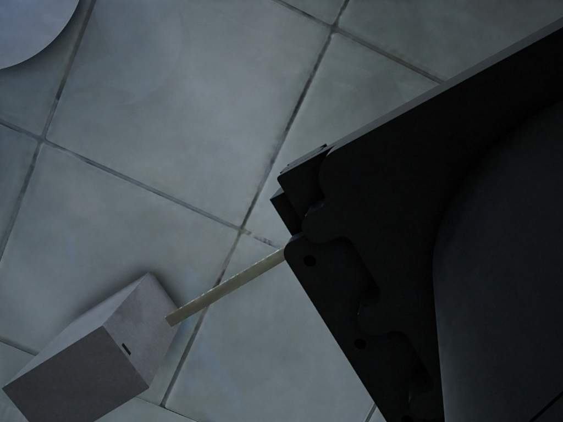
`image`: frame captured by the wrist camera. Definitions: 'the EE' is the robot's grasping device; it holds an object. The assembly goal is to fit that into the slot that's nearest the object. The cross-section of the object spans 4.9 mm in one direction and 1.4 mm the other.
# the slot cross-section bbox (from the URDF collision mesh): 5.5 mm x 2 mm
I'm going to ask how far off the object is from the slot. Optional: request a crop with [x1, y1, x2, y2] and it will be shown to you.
[100, 270, 240, 410]
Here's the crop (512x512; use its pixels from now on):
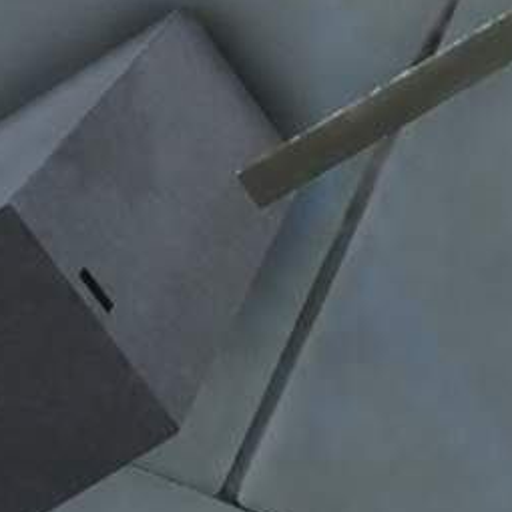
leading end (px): (249, 190)
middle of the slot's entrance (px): (96, 290)
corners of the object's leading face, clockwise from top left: (238, 170), (262, 205), (260, 210), (235, 175)
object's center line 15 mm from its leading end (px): (365, 121)
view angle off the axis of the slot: 60.8°
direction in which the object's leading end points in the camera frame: [-0.86, 0.51, 0.05]
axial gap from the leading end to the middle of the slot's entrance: 19.7 mm
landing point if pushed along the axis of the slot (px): (102, 281)
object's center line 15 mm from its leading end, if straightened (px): (363, 120)
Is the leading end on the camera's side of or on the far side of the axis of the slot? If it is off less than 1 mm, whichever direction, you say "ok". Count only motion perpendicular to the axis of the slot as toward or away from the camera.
far side
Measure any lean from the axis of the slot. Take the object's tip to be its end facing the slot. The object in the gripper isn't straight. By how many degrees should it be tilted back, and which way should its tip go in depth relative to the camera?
1.5°, tip away from the camera
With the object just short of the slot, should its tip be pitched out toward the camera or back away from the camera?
Back away from the camera
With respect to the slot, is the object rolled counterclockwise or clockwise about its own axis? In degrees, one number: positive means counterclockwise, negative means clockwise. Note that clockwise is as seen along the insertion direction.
1.3
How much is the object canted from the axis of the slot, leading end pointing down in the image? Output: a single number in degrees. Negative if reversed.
-1.1
